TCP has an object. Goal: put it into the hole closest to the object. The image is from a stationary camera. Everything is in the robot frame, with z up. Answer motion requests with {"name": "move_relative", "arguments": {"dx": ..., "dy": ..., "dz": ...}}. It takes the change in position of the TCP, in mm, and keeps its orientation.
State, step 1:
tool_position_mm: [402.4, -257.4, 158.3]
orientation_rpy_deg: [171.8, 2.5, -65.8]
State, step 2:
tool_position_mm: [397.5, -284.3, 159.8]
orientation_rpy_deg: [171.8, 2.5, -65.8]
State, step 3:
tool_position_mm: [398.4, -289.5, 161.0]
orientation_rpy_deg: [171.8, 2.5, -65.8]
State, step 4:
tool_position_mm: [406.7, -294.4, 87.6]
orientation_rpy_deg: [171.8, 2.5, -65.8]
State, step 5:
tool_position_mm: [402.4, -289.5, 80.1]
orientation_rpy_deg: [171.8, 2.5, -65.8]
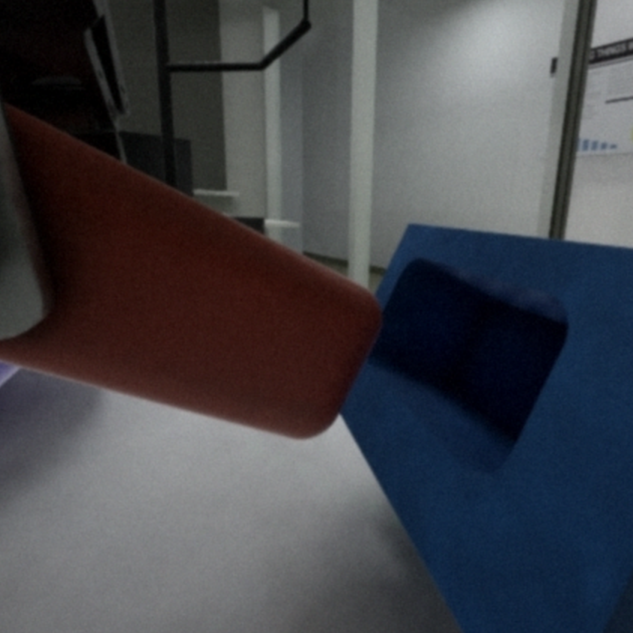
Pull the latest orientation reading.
[171.8, 2.5, -65.8]
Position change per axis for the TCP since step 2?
[4.9, -5.2, -79.7]
